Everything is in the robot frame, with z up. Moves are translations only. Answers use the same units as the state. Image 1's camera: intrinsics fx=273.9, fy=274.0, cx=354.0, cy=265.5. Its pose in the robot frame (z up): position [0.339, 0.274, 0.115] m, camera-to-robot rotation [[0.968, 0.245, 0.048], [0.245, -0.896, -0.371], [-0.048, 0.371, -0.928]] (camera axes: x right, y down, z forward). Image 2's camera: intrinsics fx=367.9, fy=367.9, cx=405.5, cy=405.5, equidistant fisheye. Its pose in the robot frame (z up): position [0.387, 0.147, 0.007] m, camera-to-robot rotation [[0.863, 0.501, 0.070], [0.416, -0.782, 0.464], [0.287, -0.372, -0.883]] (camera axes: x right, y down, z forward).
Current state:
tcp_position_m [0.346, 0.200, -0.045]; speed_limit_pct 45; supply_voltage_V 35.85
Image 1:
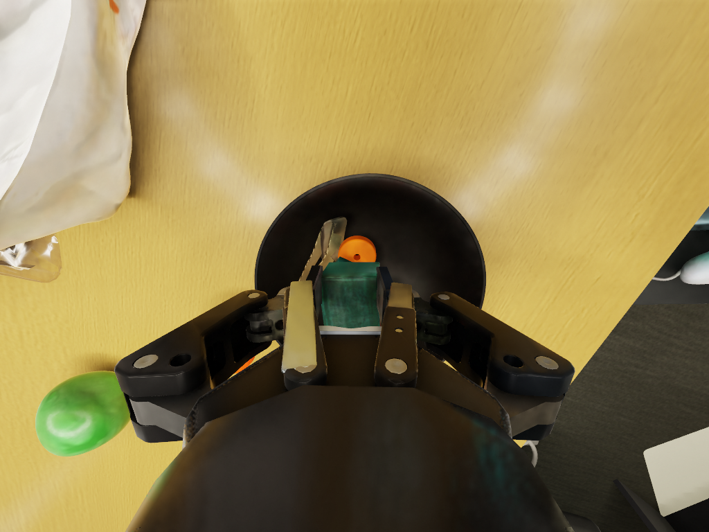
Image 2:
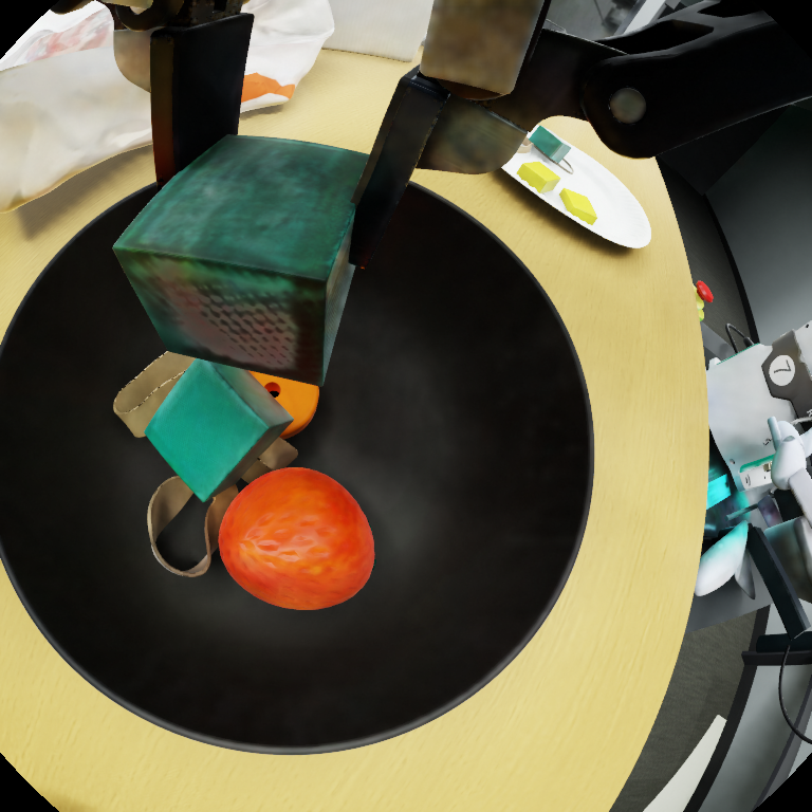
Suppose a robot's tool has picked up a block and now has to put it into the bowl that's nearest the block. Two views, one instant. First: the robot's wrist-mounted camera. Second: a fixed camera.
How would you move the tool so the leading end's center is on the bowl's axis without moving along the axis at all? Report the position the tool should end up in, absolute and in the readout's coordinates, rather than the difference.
[0.356, 0.193, -0.045]

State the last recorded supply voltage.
35.85 V

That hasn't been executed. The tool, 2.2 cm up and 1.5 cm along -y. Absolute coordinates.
[0.346, 0.185, -0.023]
